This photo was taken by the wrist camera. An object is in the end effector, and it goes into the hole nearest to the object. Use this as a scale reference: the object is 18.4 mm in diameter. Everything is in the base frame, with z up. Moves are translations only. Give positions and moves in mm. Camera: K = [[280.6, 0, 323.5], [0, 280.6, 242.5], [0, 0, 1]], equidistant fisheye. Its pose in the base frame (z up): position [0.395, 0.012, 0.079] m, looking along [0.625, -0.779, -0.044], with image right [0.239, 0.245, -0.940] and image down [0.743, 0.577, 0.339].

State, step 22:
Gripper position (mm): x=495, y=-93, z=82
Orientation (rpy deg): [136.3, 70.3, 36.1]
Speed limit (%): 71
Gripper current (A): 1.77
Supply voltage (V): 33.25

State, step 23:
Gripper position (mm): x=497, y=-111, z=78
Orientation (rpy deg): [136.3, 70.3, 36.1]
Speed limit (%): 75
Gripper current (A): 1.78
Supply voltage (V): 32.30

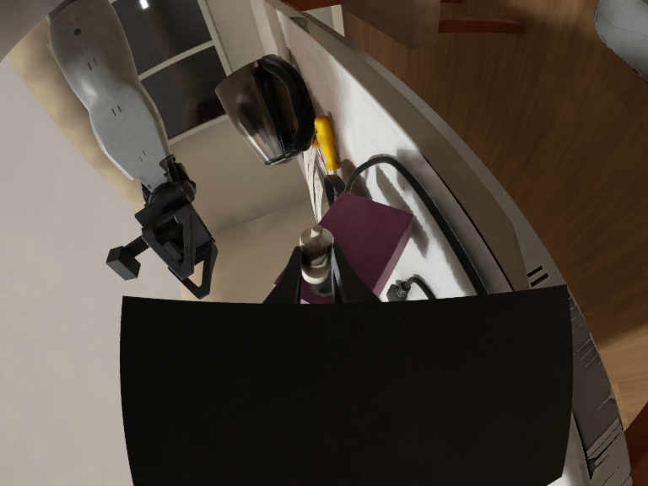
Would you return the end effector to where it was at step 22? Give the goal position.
x=495, y=-93, z=82
